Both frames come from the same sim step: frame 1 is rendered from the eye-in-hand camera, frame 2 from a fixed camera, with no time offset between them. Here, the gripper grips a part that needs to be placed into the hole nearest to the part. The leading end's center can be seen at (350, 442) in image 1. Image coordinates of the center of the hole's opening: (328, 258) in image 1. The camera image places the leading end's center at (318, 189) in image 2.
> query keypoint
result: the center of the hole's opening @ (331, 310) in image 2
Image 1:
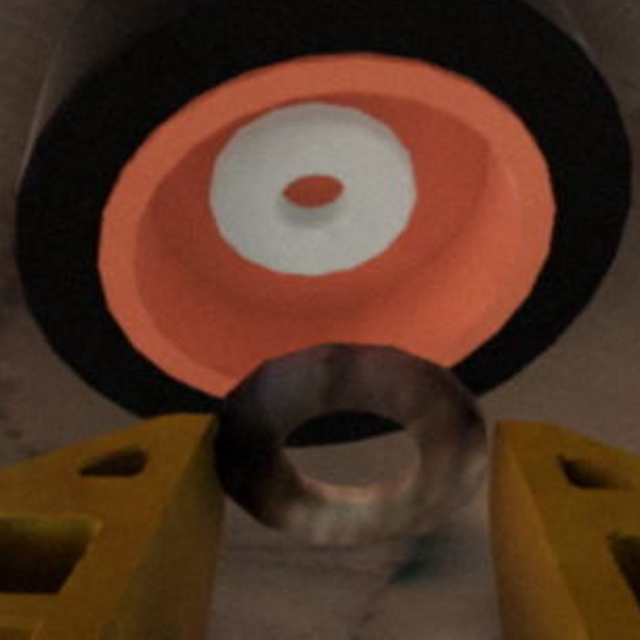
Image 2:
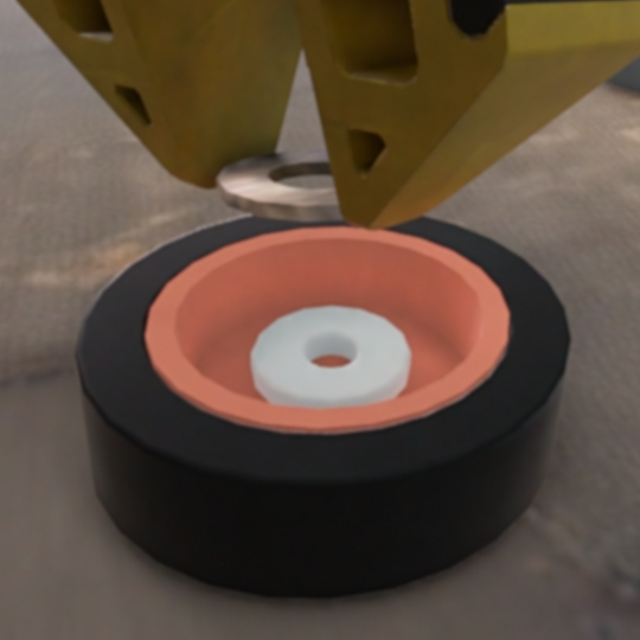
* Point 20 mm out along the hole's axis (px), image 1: (347, 407)
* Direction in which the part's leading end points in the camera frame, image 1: [0.02, -0.53, 0.85]
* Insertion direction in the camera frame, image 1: [-0.11, -0.61, 0.79]
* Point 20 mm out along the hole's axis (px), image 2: (334, 189)
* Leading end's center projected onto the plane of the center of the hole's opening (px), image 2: (316, 321)
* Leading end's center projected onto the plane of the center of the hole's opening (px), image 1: (329, 280)
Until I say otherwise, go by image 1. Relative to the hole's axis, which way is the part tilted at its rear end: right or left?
Left
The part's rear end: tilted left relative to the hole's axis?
Yes
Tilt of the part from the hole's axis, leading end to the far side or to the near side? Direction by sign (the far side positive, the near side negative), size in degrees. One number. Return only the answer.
7
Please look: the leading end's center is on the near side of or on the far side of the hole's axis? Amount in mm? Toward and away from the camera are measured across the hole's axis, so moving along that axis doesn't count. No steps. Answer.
Far side, 4 mm
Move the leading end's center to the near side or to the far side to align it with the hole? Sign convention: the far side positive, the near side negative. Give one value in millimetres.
-4
